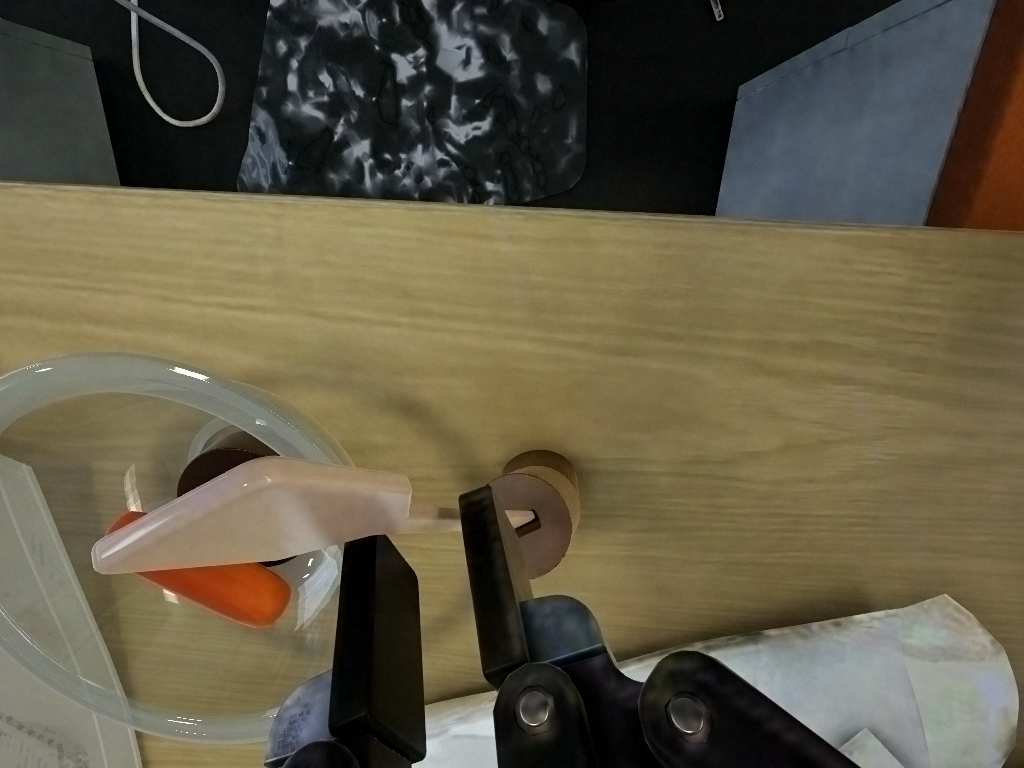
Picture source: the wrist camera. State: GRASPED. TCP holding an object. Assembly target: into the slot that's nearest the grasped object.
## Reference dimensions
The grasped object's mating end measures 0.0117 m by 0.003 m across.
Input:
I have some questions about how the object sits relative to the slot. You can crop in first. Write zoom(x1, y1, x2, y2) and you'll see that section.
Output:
zoom(480, 470, 580, 570)
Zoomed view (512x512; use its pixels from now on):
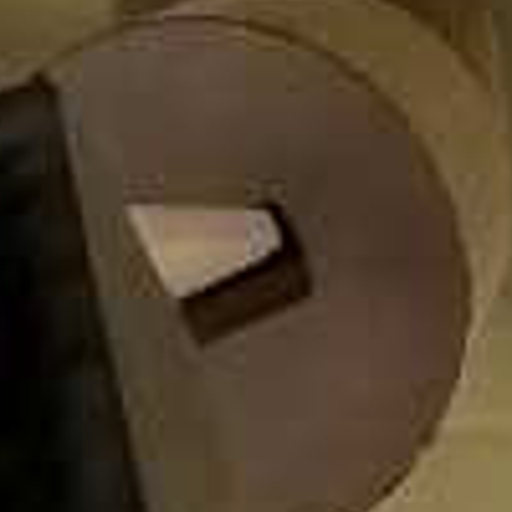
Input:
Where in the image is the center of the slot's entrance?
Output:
[198, 288]
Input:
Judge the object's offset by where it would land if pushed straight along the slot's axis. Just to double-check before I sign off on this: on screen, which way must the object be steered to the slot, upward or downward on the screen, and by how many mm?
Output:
Downward, 3 mm
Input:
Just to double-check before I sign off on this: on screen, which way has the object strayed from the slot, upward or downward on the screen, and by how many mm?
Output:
Upward, 3 mm
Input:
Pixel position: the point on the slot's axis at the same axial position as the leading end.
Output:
[188, 298]
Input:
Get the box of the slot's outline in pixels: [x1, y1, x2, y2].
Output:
[78, 195, 321, 382]
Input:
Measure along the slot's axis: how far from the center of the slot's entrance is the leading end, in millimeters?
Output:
Can't tell exactly from nearly end-on: roughly 0 to 11 mm. A side view would settle it.
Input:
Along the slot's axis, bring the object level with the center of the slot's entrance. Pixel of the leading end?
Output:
[218, 252]
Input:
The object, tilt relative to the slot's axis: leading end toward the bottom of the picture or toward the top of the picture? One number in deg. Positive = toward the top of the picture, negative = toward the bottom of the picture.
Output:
-9
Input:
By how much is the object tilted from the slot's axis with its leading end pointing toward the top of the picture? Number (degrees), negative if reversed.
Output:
-9
